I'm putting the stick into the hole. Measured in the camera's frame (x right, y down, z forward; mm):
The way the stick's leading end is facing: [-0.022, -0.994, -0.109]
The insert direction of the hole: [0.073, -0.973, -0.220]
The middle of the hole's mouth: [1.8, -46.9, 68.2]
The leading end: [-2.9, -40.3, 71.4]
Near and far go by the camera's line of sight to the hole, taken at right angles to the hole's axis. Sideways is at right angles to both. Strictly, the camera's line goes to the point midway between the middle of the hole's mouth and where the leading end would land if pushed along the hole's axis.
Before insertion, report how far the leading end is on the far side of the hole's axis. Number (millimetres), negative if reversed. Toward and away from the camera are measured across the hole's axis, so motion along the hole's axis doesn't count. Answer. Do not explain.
2
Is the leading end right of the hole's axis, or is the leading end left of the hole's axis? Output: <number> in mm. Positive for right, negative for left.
-4
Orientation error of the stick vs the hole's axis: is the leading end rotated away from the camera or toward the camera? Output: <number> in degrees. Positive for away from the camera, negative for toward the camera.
7
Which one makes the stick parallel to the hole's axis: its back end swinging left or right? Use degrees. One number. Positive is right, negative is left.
-5
